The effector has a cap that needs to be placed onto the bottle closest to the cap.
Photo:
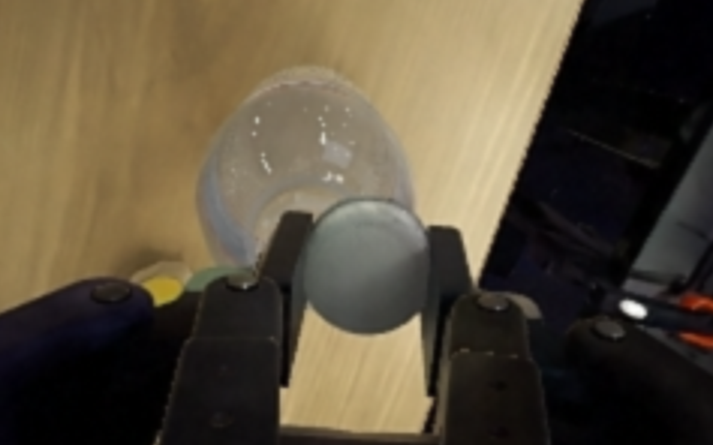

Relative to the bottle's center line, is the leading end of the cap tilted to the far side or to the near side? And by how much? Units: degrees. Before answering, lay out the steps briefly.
Leading end at (368, 257)
10 mm back along its center line: (368, 273)
If it were straight, that would be at (372, 272)
The difference has a component of 0.3 px to the far side
At about 4.48 px/mm, that's 0.3 / 4.48 = 0.1 mm
Its back end leans asin(0.1 / 10) = 1° that way, so its leading end points to the near side
=> near side, 1°
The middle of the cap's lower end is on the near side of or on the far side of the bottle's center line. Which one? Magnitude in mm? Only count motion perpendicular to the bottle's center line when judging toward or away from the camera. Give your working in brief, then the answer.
Leading end at (368, 257), bottle at (308, 249)
Gap along the axis ≈ 6.3 mm
Pushed straight on, it lands at (366, 249)
Its miss has a component of 6.2 px to the far side
Scale that way ≈ 4.13 px/mm
Offset = 6.2 / 4.13 = 1.5 mm
=> far side, 1.5 mm
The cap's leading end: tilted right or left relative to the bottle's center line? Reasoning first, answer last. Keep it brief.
Leading end at (368, 257)
10 mm back along its center line: (368, 273)
If it were straight, that would be at (372, 272)
The difference has a component of 4.3 px left
At about 4.77 px/mm, that's 4.3 / 4.77 = 0.9 mm
Its back end leans asin(0.9 / 10) = 5° that way, so its leading end points right
=> right
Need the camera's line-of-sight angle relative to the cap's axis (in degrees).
19°
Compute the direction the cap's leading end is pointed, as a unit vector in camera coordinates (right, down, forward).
[-0.07, -0.31, 0.95]
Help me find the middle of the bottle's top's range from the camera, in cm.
16.3 cm
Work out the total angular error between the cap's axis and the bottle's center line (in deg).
5°
